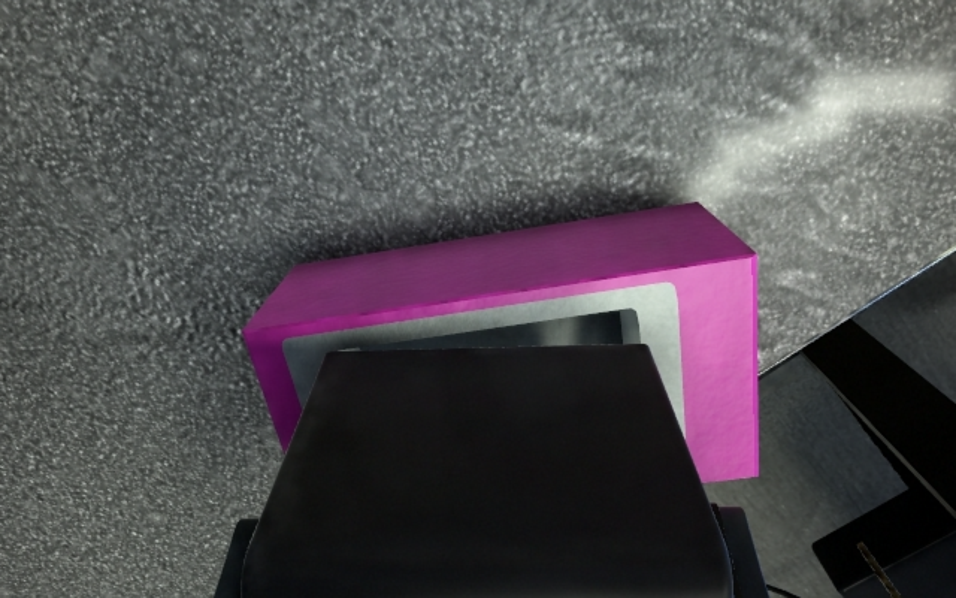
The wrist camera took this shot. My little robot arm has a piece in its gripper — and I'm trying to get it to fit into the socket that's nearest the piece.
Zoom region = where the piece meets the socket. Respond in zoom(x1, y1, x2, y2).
zoom(150, 8, 740, 598)
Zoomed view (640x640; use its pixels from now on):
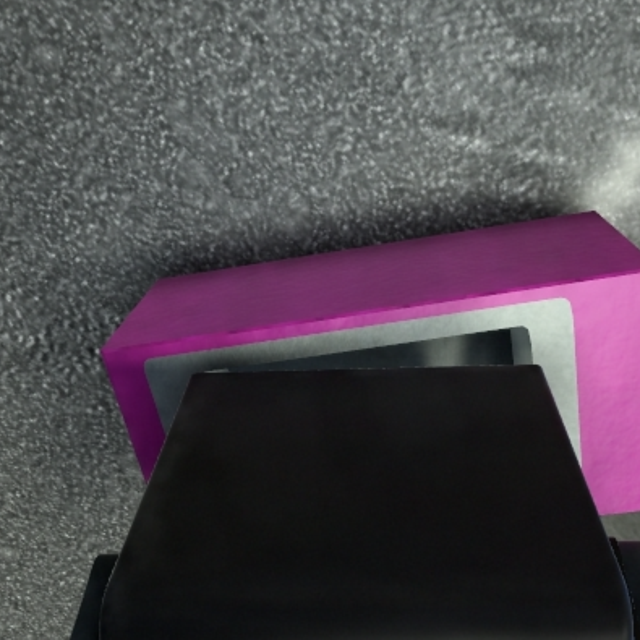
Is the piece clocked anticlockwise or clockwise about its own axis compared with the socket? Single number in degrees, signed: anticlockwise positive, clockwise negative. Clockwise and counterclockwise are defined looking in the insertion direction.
-7.3
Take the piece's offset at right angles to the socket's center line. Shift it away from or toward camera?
Toward
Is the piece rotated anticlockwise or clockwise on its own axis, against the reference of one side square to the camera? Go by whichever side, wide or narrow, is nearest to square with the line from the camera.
anticlockwise
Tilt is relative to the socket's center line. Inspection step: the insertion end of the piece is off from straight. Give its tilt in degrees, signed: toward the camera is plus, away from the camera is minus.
5.8°
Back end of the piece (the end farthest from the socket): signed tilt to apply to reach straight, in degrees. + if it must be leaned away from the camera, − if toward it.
-5.8°
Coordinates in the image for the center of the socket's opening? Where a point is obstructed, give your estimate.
(370, 432)
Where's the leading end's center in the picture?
(368, 445)
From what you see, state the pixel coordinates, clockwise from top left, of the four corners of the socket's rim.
(187, 374), (529, 324), (543, 488), (232, 527)
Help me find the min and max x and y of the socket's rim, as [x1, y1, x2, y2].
[187, 324, 543, 527]
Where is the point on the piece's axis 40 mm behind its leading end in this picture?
(367, 602)
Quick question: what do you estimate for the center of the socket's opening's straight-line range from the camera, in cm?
15.6 cm
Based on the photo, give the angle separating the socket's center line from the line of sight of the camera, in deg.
32.2°
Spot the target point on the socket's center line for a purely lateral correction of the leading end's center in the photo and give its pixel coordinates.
(370, 442)
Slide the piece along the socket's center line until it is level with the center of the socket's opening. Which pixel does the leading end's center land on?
(369, 436)
